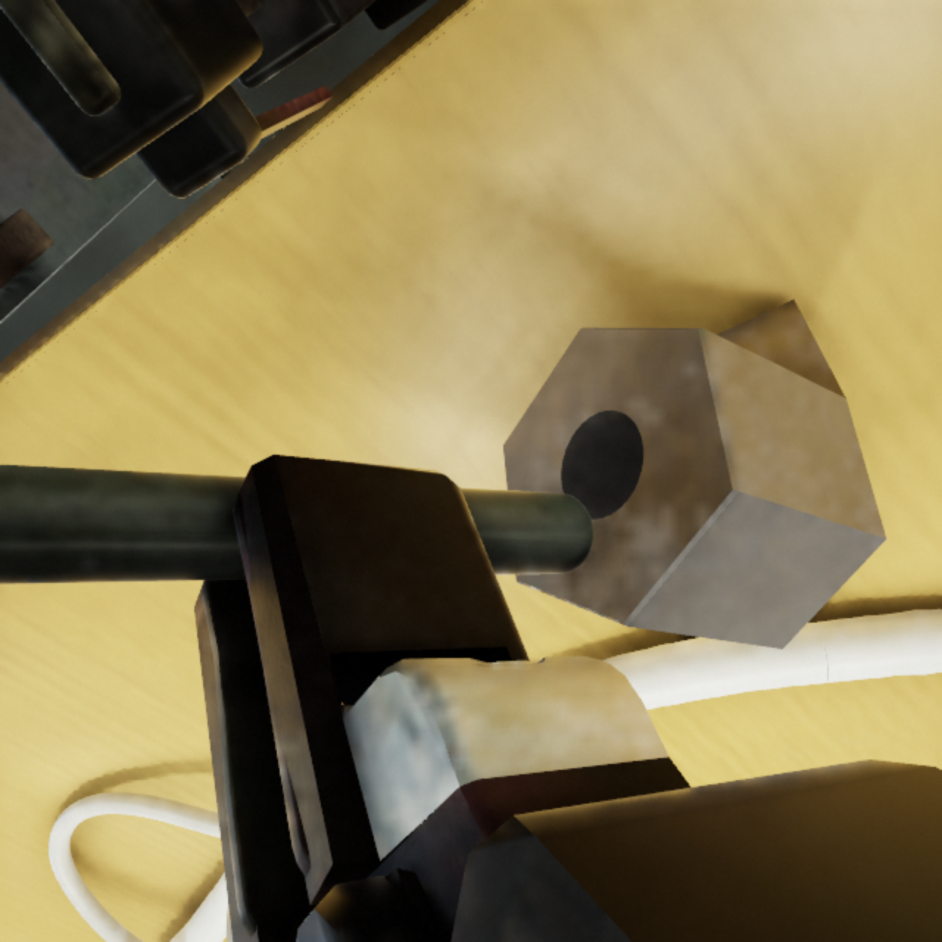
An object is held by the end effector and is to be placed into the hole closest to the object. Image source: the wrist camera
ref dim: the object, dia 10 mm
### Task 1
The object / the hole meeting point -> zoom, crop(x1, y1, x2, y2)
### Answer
crop(350, 340, 800, 790)
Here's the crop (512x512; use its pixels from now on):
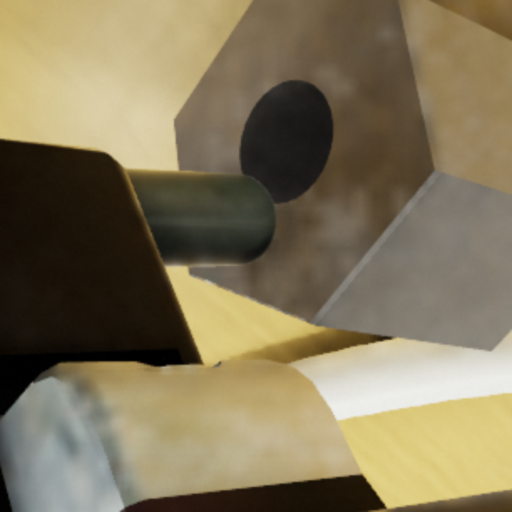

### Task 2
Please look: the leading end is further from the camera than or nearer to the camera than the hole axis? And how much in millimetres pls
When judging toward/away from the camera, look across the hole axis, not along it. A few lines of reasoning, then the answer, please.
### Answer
Leading end at (256, 219), hole at (284, 141)
Gap along the axis ≈ 3.5 mm
Pushed straight in, it lands at (278, 224)
Its miss has a component of 16.6 px nearer to the camera
Scale that way ≈ 6.27 px/mm
Offset = 16.6 / 6.27 = 2.6 mm
Answer: Nearer, 2.6 mm

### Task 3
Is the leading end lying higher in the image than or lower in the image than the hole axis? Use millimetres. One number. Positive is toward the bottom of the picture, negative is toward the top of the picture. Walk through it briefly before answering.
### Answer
Leading end at (256, 219), hole at (284, 141)
Gap along the axis ≈ 3.5 mm
Pushed straight in, it lands at (278, 224)
Its miss has a component of 82.2 px toward the bottom of the picture
Scale that way ≈ 8.78 px/mm
Offset = 82.2 / 8.78 = 9.4 mm
Answer: +9.4

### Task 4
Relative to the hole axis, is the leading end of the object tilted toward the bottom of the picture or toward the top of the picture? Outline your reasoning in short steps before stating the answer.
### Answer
Leading end at (256, 219)
10 mm back along its center line: (184, 218)
If it were straight, that would be at (189, 204)
The difference has a component of 15.1 px toward the bottom of the picture
At about 9.55 px/mm, that's 15.1 / 9.55 = 1.6 mm
Its rear end leans asin(1.6 / 10) = 9° that way, so its leading end points toward the top of the picture
Answer: Up
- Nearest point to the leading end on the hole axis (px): (262, 134)
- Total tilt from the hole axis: 9 degrees
